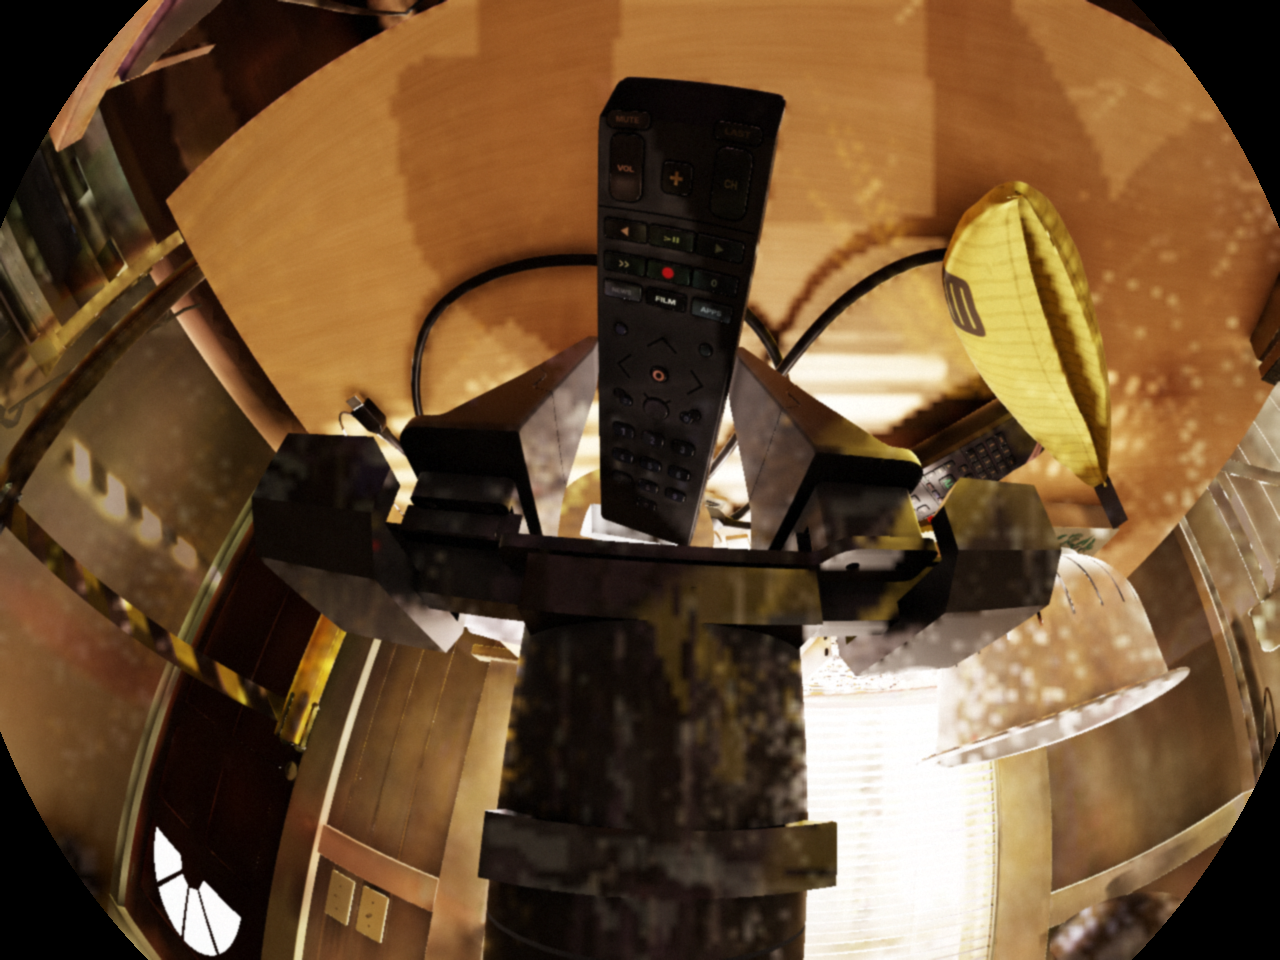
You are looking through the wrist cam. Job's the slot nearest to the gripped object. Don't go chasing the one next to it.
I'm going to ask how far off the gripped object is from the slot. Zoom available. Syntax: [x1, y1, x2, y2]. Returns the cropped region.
[450, 190, 920, 660]
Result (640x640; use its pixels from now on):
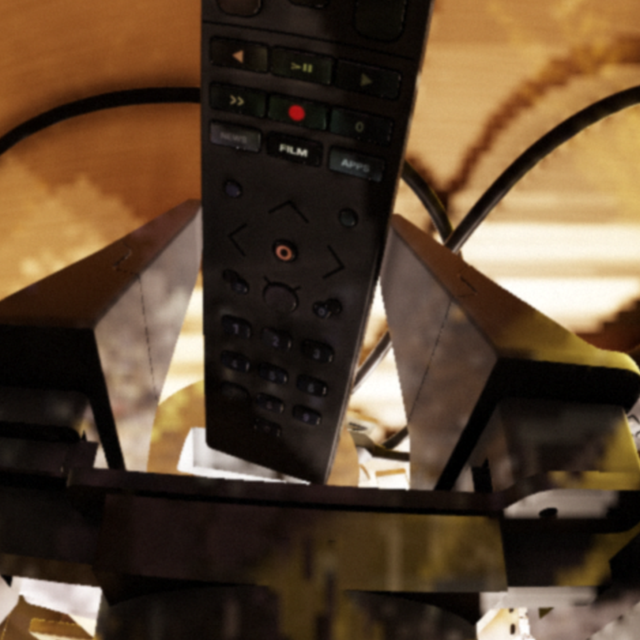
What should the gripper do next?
Turn the gripped object 12 degrees anticlockwise, as seen from its back end. Shift the gripped object 8.7 mm to the left. Then slide it straight in.
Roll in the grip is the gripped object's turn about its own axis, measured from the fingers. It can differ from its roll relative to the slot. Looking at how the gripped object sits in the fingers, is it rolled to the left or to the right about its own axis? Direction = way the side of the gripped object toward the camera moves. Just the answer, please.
left
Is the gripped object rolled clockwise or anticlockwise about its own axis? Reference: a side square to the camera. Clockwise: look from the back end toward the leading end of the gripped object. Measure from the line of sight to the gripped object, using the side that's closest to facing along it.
clockwise
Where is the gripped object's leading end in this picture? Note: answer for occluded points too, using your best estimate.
(272, 450)
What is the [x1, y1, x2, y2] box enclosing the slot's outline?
[176, 425, 314, 494]
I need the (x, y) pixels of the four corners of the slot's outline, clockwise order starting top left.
(188, 425), (314, 446), (308, 494), (176, 472)
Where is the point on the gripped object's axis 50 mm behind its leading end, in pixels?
(283, 350)
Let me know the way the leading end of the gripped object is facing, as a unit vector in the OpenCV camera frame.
[-0.05, 0.64, 0.77]
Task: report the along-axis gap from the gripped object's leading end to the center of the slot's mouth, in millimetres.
8.8 mm
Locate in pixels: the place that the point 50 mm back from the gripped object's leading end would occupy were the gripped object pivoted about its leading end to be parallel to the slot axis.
(287, 351)
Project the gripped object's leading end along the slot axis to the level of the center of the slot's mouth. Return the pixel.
(270, 463)
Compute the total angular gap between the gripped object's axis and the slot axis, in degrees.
1 degree
